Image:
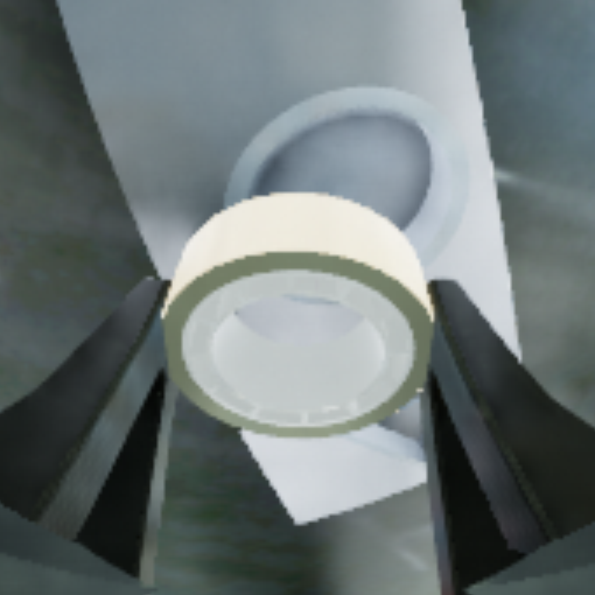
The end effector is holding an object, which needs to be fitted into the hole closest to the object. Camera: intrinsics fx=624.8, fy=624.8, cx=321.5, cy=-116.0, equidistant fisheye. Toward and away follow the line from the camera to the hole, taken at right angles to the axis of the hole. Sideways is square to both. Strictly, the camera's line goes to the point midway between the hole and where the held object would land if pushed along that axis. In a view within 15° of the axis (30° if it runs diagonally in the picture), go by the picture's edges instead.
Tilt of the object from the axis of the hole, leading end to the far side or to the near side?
far side

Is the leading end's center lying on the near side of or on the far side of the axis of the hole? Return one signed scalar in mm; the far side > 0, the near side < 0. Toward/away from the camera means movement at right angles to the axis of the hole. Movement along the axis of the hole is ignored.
0.2

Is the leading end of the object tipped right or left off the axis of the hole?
right

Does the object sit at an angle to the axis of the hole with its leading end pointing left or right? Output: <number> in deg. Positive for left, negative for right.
-12

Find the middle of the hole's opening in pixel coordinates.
[353, 205]

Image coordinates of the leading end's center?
[299, 293]

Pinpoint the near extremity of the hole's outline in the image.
[314, 119]

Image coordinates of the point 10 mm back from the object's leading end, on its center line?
[298, 328]

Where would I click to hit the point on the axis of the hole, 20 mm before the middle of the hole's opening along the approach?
[387, 257]

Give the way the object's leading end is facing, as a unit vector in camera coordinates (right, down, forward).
[-0.01, 0.01, 1.00]

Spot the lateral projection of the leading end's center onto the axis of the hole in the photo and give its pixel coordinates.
[385, 253]

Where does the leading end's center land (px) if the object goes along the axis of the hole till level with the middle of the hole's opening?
[279, 239]

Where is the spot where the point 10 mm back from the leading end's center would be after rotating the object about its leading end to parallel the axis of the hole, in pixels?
[313, 328]

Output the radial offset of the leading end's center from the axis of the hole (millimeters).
16.2
